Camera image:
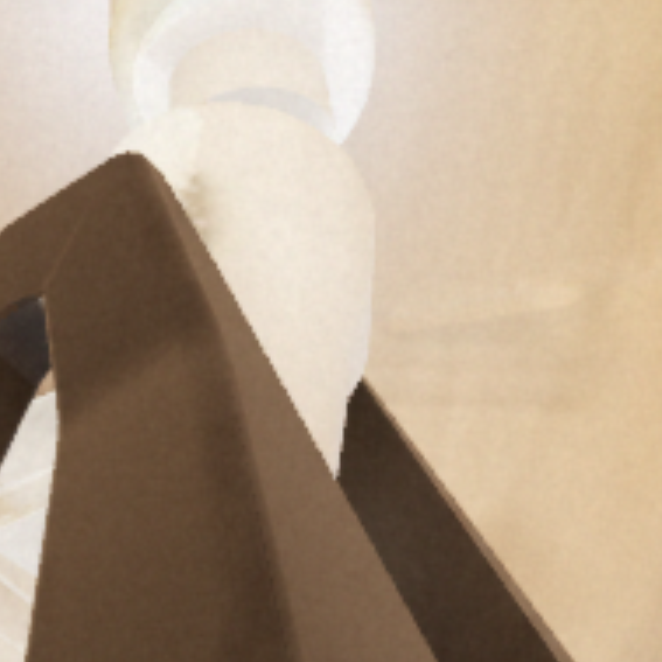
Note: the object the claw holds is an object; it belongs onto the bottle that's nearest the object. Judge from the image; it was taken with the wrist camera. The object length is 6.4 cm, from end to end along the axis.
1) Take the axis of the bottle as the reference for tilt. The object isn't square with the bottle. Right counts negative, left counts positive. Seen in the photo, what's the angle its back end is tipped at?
10°
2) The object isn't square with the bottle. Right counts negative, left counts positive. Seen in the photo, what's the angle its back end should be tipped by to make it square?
-10°
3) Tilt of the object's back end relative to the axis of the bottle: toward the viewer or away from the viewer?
toward
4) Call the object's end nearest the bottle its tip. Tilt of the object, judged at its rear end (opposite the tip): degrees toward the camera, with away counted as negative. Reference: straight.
5°
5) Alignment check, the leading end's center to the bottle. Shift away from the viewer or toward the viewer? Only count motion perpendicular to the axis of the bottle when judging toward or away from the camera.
away
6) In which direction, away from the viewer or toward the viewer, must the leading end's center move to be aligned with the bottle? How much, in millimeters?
2.1 mm away
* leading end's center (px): (235, 208)
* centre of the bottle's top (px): (254, 149)
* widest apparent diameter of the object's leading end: 278 px
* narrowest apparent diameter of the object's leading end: 204 px
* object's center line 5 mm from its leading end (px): (229, 252)
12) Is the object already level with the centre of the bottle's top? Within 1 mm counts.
no
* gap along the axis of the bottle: 8.7 mm
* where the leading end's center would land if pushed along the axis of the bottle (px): (227, 136)
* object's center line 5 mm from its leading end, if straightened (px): (240, 254)
